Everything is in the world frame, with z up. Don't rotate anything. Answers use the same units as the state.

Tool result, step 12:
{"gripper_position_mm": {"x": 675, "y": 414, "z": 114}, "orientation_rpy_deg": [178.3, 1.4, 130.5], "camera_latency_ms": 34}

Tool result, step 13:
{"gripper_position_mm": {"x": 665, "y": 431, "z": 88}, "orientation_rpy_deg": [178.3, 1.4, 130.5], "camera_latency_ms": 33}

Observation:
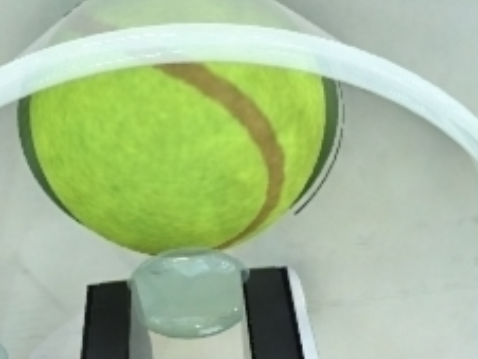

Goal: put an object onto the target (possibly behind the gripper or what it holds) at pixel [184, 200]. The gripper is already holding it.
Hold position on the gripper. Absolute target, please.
{"x": 665, "y": 431, "z": 88}

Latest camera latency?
33 ms

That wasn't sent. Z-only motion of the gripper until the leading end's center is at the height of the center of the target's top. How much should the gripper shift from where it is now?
{"x": 0, "y": 0, "z": -16}
